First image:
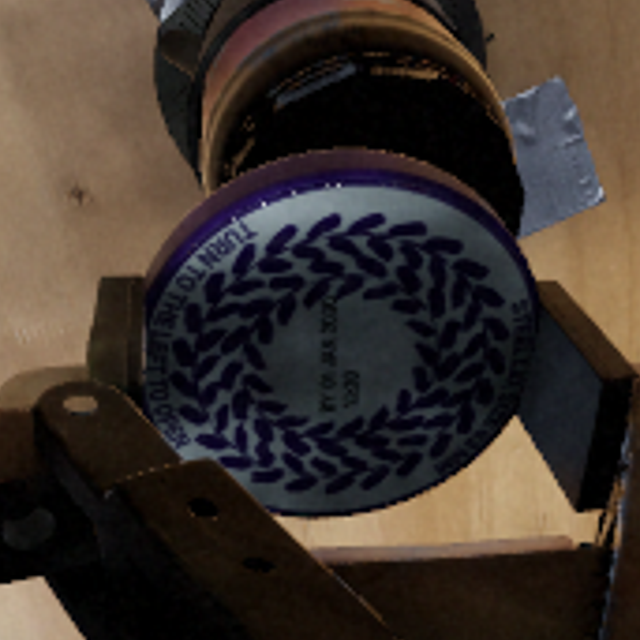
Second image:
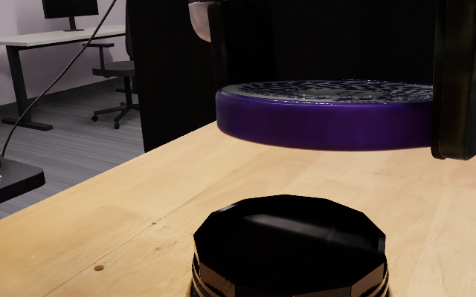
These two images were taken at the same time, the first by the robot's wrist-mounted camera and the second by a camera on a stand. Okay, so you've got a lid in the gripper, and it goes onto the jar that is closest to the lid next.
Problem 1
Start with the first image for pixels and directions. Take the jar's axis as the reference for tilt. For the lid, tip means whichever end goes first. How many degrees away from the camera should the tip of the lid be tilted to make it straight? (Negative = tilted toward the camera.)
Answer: 6°

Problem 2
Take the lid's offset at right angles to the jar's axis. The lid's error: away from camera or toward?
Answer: Away from the camera.

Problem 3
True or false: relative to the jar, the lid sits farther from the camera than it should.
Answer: True

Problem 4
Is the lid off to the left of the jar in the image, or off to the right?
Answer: It's off to the left.

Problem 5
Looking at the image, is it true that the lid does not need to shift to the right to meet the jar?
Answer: No

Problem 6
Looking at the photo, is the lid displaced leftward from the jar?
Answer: Yes

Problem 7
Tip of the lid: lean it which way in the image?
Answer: Right

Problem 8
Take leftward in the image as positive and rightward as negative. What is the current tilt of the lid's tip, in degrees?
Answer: 2°

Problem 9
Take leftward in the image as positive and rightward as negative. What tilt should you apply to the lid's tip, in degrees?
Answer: -2°
